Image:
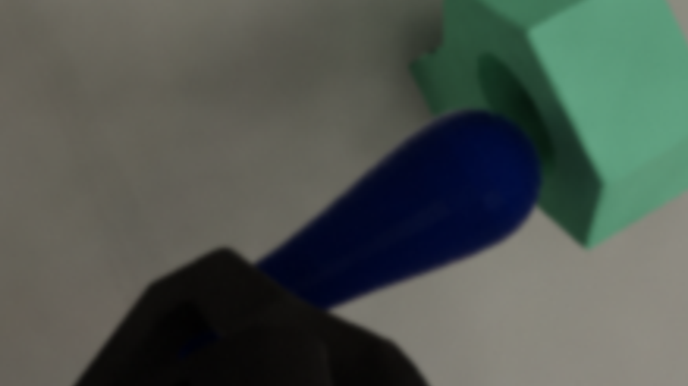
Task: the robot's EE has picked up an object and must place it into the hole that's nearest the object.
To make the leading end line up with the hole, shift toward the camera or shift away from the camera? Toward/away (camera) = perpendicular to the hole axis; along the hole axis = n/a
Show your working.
Leading end at (531, 141), hole at (515, 114)
Gap along the axis ≈ 3.3 mm
Pushed straight in, it lands at (550, 131)
Its miss has a component of 21.9 px toward the camera
Scale that way ≈ 1.99 px/mm
Offset = 21.9 / 1.99 = 11.0 mm
Final answer: Away
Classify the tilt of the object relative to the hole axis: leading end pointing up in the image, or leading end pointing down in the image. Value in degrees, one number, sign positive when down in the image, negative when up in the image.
-1
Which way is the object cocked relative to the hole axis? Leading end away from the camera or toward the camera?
Toward
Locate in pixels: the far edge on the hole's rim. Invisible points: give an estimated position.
(498, 125)
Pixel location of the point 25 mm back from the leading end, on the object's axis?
(390, 226)
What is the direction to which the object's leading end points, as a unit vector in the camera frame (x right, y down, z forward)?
[0.86, -0.51, 0.03]
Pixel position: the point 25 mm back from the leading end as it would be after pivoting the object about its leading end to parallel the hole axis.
(391, 222)
